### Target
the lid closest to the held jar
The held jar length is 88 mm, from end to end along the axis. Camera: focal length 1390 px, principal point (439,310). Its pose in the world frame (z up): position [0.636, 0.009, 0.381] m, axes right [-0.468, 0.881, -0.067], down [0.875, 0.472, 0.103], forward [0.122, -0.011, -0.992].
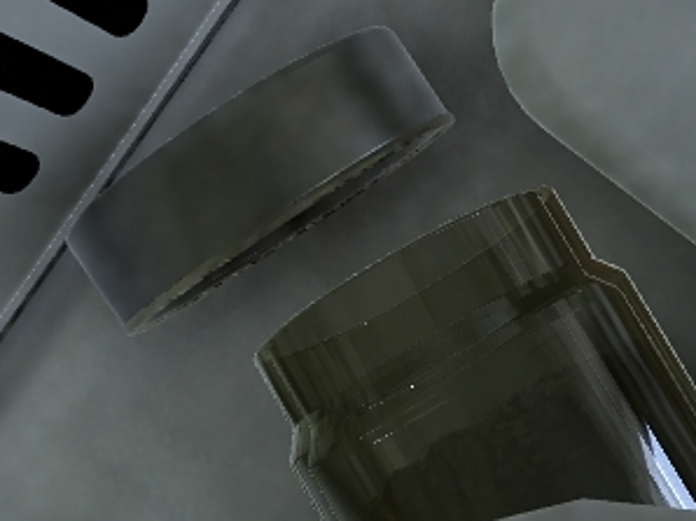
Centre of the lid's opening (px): (291,228)
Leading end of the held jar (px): (403,275)
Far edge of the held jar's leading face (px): (411,296)
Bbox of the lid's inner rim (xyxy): [143, 129, 435, 326]
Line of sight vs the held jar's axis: 81.7°
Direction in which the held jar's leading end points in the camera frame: [-0.50, -0.86, 0.11]
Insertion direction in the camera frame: [-0.56, -0.83, -0.05]
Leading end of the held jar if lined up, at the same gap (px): (348,312)
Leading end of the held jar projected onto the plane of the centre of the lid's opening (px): (346,191)
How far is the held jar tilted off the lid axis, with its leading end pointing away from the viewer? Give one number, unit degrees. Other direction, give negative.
9.3
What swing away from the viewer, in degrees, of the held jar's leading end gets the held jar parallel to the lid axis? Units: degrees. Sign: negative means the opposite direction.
-9.3
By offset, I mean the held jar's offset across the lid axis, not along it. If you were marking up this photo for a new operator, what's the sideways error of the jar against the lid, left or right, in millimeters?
Right, 7.8 mm
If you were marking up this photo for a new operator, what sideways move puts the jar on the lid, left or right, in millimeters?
Left, 7.8 mm
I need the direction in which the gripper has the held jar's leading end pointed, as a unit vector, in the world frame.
[-0.50, -0.85, -0.16]
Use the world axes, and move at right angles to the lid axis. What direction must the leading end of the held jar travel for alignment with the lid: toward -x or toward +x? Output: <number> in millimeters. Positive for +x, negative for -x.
6.9
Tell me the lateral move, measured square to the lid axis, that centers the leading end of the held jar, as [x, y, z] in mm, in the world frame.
[6.9, -3.6, 0.8]
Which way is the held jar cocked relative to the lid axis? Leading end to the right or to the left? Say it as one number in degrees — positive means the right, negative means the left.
3.9
